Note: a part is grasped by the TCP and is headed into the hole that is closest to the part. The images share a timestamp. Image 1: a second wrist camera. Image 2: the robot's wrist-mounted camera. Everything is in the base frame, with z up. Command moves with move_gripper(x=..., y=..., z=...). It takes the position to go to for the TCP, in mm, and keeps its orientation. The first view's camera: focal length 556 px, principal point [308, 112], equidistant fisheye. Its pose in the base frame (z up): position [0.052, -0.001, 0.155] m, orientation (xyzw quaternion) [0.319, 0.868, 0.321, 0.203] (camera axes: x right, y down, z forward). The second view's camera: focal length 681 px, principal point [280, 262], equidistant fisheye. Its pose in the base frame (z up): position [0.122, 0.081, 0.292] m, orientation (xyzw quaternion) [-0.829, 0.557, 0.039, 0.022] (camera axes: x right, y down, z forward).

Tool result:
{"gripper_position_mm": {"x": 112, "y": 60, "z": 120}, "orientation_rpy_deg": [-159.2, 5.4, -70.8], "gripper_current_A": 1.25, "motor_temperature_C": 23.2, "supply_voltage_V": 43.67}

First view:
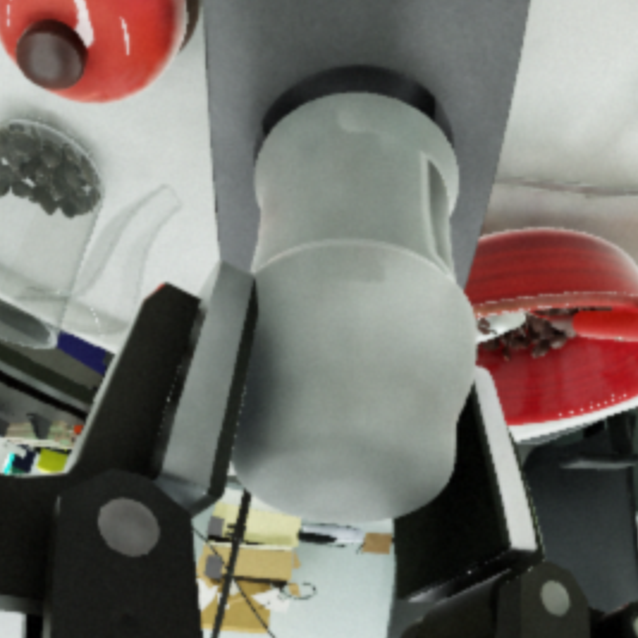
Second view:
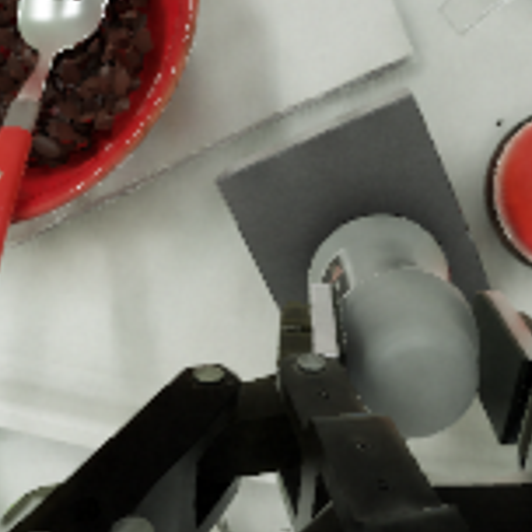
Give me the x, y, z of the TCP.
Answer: {"x": 112, "y": 60, "z": 120}
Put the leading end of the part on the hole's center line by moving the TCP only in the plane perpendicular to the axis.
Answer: move_gripper(x=111, y=58, z=119)
